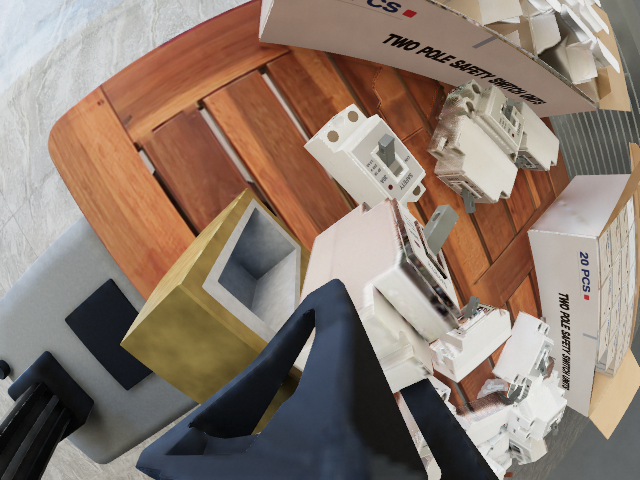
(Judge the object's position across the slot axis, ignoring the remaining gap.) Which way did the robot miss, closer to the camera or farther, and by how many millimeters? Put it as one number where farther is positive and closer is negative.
-4.3 mm
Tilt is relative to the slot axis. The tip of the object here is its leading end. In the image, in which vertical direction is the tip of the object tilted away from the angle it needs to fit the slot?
Up
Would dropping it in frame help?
No
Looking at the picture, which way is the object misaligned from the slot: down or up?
Down
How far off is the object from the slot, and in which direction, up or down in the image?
33.8 mm down
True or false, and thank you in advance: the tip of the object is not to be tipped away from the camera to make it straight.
True
